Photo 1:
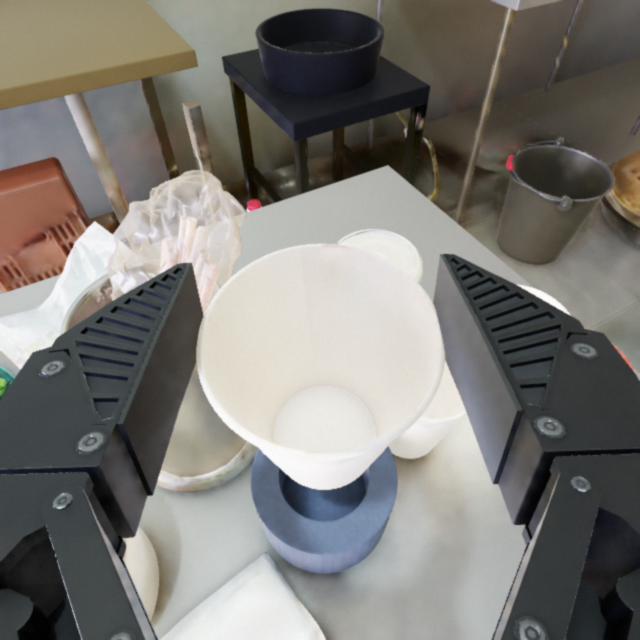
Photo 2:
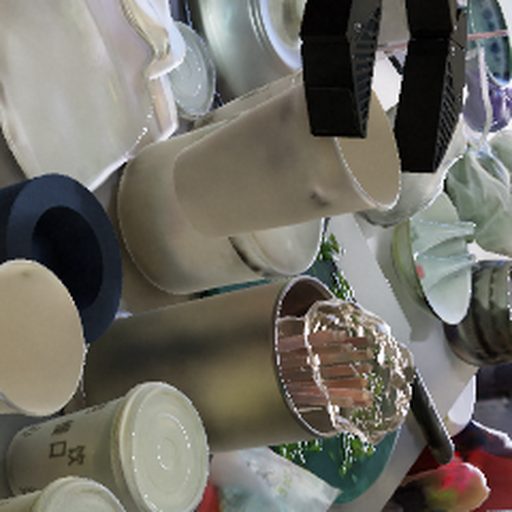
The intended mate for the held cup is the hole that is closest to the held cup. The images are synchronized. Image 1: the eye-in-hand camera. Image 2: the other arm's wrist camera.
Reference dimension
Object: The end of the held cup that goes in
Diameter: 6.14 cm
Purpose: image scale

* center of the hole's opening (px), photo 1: [324, 473]
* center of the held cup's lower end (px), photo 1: [324, 436]
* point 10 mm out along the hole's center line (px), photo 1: [323, 468]
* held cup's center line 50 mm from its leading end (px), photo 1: [322, 396]
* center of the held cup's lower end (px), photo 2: [201, 193]
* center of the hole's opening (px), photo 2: [68, 258]
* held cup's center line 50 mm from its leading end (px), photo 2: [280, 164]
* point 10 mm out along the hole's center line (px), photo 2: [81, 255]
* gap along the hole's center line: 97.0 mm
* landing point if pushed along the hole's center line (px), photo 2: [67, 230]
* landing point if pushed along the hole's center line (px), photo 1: [324, 498]
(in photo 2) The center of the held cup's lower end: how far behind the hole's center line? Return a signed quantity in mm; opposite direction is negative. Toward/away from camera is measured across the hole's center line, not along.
5.4
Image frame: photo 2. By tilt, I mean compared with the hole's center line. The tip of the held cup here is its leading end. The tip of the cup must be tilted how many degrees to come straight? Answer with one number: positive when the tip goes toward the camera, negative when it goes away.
-3°
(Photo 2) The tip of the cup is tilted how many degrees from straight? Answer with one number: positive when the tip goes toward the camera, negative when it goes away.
+3°
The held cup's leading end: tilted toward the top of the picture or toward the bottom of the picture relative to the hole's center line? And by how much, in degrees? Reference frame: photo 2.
down, 6 deg
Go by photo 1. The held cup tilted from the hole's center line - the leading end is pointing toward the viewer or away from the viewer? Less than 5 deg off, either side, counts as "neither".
away
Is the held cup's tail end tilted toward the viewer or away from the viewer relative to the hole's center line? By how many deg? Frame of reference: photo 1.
toward, 6 deg
